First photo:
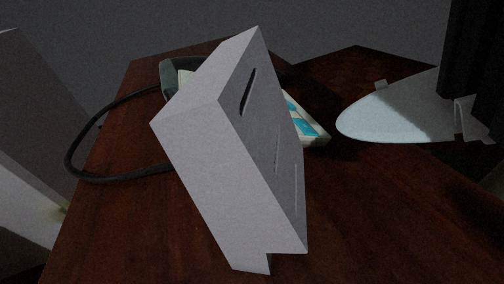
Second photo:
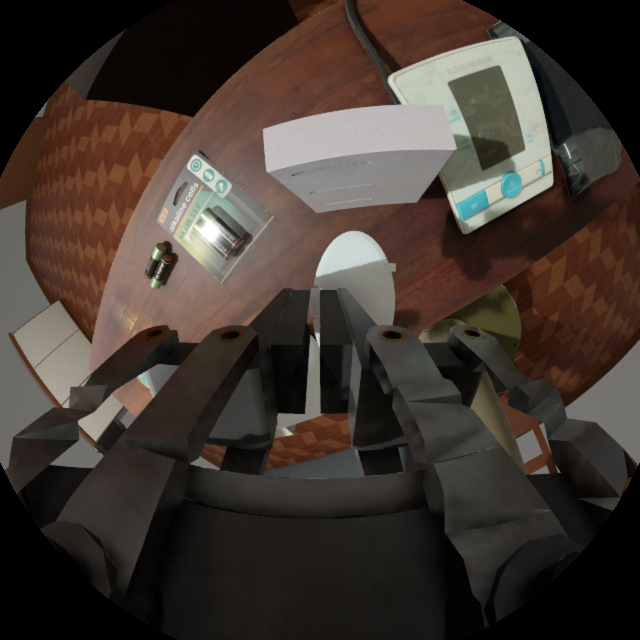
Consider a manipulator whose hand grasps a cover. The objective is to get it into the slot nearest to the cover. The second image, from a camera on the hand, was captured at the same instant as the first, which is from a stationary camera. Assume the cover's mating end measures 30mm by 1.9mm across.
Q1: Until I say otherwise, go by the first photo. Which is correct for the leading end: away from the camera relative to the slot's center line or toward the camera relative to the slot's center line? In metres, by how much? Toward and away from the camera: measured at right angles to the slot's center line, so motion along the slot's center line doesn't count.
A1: Away, 0.002 m

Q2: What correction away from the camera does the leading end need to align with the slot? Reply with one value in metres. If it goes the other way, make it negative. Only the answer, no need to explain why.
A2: -0.002

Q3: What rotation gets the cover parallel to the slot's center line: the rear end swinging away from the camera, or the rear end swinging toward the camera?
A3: Away

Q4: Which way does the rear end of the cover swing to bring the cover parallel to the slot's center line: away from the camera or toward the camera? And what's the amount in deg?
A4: Away, 10.3°

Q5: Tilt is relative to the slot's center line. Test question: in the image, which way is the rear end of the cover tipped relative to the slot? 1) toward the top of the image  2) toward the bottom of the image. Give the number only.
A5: 1

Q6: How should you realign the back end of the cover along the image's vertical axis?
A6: Tilt it down

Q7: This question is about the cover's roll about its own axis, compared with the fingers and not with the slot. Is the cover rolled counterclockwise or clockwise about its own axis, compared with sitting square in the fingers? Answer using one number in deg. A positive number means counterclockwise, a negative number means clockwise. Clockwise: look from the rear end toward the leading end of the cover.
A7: 7.2

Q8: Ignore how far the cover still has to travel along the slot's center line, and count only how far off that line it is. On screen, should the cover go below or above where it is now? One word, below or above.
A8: below

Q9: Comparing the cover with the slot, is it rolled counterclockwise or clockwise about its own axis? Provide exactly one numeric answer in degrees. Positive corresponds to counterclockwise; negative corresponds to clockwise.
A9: -5.7
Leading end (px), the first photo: (335, 124)
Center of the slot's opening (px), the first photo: (277, 147)
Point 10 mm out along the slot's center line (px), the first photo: (302, 142)
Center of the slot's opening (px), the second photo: (339, 187)
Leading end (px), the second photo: (354, 231)
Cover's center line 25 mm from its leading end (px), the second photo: (354, 283)
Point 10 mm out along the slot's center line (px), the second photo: (342, 206)
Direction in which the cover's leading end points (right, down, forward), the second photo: [0.02, -0.99, -0.10]
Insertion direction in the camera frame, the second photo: [-0.12, -0.97, -0.21]
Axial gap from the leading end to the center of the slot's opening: 0.023 m
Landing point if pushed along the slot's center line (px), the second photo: (348, 185)
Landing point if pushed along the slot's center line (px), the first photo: (277, 137)

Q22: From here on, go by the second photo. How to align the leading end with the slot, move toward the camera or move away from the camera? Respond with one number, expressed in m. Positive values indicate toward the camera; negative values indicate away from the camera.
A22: -0.002
